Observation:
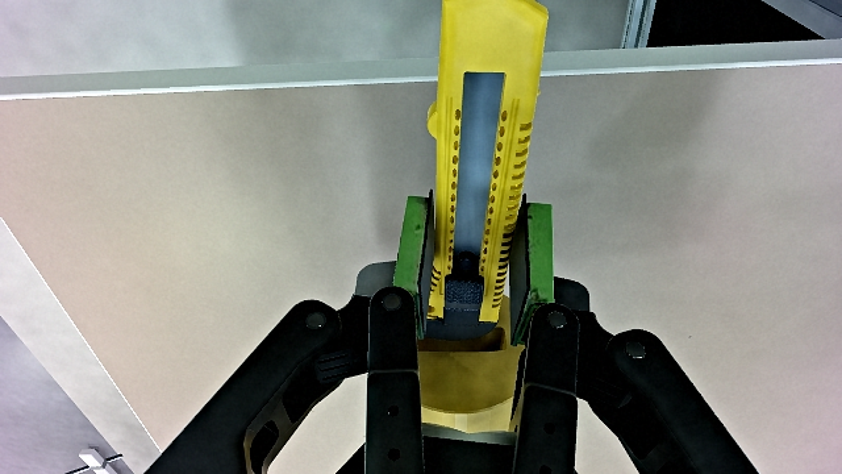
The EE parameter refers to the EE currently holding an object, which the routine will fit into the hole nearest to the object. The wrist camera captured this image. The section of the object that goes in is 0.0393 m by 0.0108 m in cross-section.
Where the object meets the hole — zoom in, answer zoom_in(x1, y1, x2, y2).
zoom_in(200, 0, 670, 470)
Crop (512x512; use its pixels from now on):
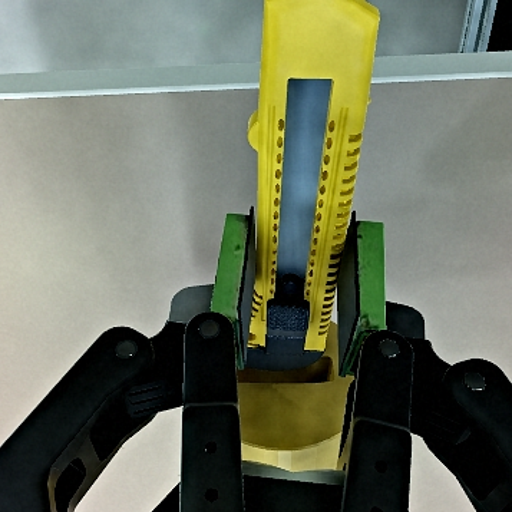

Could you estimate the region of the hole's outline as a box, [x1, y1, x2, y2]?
[226, 355, 335, 384]

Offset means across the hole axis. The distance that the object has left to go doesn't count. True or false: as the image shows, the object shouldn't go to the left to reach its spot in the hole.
True

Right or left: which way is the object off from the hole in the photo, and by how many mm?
Left, 3.8 mm

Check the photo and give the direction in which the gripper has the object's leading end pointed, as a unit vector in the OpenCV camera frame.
[0.03, 0.60, 0.80]

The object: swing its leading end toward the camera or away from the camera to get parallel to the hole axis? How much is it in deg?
14 degrees toward

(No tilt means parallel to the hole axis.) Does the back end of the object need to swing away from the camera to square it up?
Yes

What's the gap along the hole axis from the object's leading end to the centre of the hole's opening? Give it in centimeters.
0.66 cm

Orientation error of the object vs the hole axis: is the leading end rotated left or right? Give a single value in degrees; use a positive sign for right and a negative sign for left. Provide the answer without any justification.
0

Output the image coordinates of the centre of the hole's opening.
(280, 369)

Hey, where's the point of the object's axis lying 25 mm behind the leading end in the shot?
(271, 328)

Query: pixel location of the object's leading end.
(270, 361)

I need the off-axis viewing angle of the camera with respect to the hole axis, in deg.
40

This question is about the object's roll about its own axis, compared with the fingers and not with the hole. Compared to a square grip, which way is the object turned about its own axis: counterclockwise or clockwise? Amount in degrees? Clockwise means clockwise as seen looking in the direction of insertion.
2 degrees counterclockwise

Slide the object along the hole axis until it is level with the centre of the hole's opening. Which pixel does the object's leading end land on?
(270, 372)

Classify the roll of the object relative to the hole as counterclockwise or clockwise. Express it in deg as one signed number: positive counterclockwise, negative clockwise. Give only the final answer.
-4
